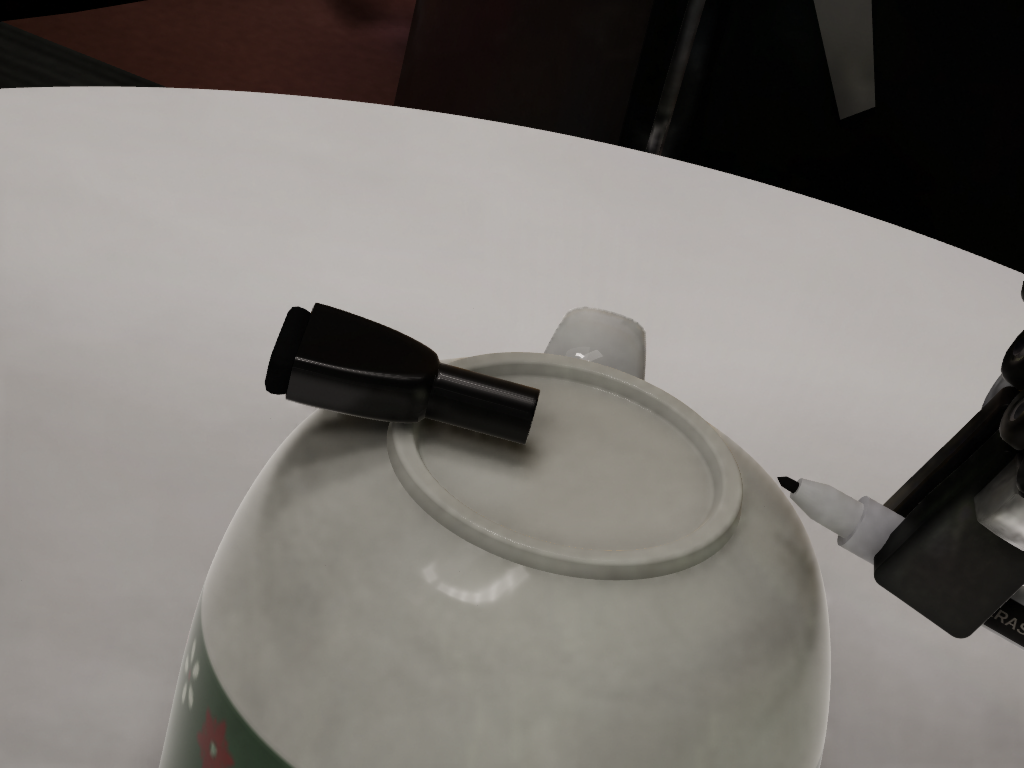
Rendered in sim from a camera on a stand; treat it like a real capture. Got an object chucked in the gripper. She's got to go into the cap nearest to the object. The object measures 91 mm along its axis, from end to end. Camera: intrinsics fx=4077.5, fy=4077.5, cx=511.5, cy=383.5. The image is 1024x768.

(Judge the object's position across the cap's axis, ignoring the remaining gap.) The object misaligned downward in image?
No

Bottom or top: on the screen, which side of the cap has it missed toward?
top

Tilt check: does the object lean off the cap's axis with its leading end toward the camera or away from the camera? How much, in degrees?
Toward, 13°

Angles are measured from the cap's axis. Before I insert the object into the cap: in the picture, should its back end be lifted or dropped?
Lifted

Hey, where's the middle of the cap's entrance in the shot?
[533, 417]

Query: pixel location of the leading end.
[776, 477]

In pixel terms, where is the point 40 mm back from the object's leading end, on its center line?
[965, 585]

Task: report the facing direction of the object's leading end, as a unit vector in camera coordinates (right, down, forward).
[-0.85, -0.49, -0.19]

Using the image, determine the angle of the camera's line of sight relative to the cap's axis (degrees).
89°

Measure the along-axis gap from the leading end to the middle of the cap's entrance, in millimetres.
44.2 mm

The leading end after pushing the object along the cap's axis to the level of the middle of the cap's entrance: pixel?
[534, 411]

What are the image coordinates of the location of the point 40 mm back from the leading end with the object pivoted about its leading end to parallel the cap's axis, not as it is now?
[996, 536]

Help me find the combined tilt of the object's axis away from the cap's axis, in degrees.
19°
